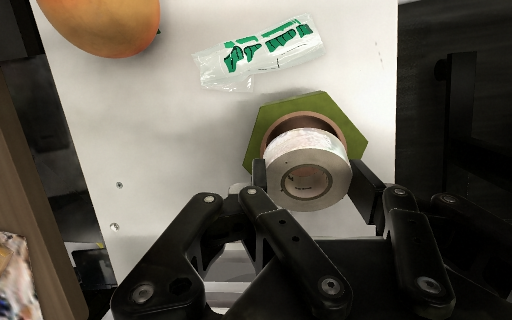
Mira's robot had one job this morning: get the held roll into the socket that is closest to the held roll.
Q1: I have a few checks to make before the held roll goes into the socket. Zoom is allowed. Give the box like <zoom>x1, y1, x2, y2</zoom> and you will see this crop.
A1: <zoom>250, 80, 380, 210</zoom>
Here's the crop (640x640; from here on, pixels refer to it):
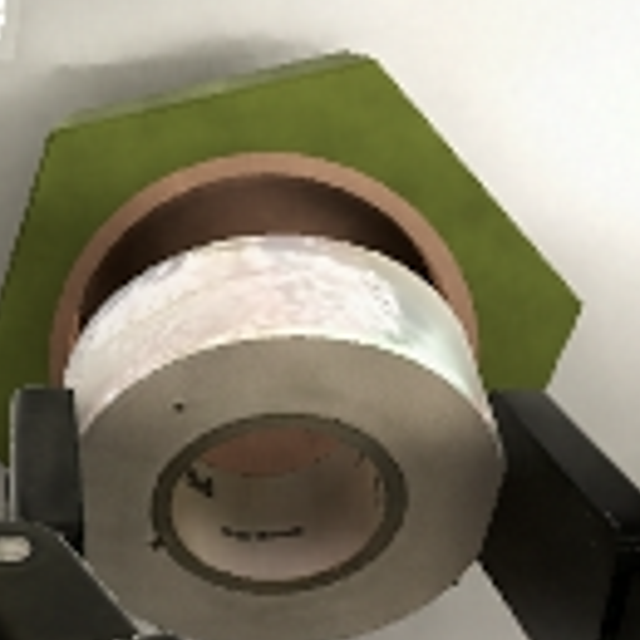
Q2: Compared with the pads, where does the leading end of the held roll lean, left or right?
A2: Right
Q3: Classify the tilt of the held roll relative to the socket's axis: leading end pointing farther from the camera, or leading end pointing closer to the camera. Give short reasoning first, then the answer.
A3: If it were straight, the held roll would be seen about 17° from end-on
It's seen about 40° from end-on
Its tail end leans 40 - 17 = 23° farther from the camera, so its leading end points closer to the camera
Answer: Closer
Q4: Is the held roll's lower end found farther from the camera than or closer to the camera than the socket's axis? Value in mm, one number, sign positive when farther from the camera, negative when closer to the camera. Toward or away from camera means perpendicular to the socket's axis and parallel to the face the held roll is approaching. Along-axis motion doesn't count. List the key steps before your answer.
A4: Leading end at (264, 404), socket at (259, 366)
Gap along the axis ≈ 20.9 mm
Pushed straight in, it lands at (257, 364)
Its miss has a component of 2.1 px closer to the camera
Scale that way ≈ 6.45 px/mm
Offset = 2.1 / 6.45 = 0.3 mm
Answer: -0.3
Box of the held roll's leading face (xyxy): [62, 232, 472, 545]
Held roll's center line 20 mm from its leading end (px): (277, 509)
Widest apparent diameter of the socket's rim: 388 px
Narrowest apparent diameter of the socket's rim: 367 px
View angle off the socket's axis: 15°
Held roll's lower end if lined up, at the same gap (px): (267, 406)
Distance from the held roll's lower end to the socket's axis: 0.4 mm
